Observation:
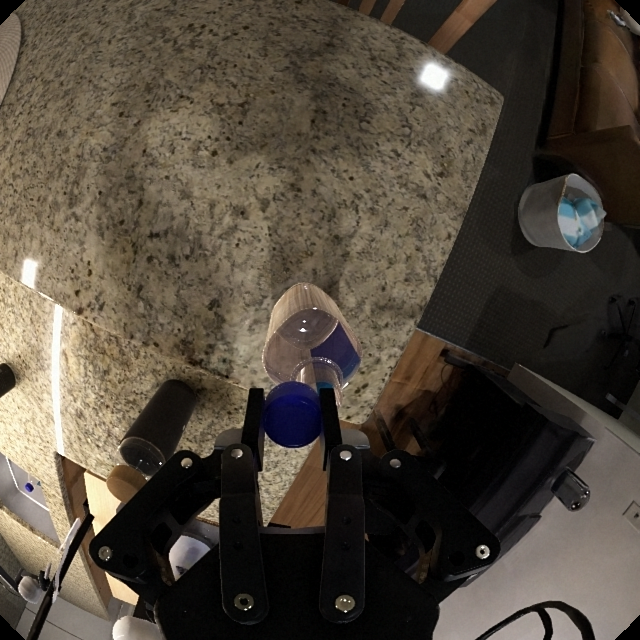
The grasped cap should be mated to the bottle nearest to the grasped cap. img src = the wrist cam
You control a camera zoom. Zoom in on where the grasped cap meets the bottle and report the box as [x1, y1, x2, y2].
[180, 290, 370, 480]
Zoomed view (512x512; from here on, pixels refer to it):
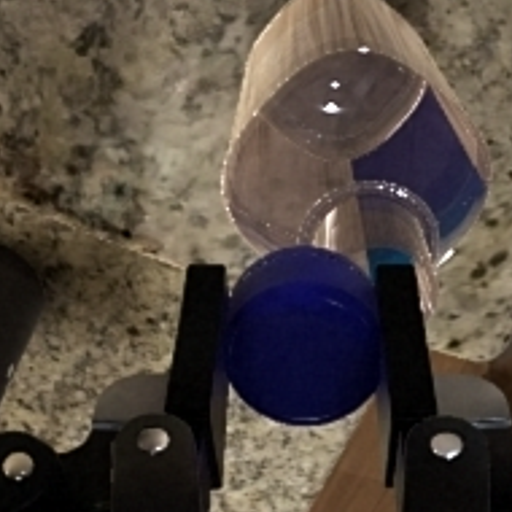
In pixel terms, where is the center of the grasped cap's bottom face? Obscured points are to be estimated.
[304, 316]
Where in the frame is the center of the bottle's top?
[377, 294]
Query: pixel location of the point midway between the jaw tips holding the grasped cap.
[304, 302]
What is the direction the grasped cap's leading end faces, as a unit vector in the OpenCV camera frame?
[-0.08, -0.14, 0.99]
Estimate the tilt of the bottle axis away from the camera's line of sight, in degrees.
32 degrees
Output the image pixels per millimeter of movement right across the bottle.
4.9
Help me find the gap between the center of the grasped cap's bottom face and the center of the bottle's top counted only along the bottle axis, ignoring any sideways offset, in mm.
8.1 mm
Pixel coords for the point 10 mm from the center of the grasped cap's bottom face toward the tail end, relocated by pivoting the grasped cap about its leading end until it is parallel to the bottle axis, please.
[305, 346]
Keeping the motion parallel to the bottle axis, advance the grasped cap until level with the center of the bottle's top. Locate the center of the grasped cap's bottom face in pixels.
[304, 295]
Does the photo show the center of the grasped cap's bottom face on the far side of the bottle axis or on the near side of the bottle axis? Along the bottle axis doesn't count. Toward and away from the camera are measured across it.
Near side
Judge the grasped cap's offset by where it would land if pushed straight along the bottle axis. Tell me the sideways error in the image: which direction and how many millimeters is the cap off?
Left, 14.9 mm
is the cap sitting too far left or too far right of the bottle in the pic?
too far left
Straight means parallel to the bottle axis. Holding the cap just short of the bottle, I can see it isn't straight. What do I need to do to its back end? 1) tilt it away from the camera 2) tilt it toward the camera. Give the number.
1
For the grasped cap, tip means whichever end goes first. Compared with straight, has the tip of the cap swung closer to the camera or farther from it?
farther
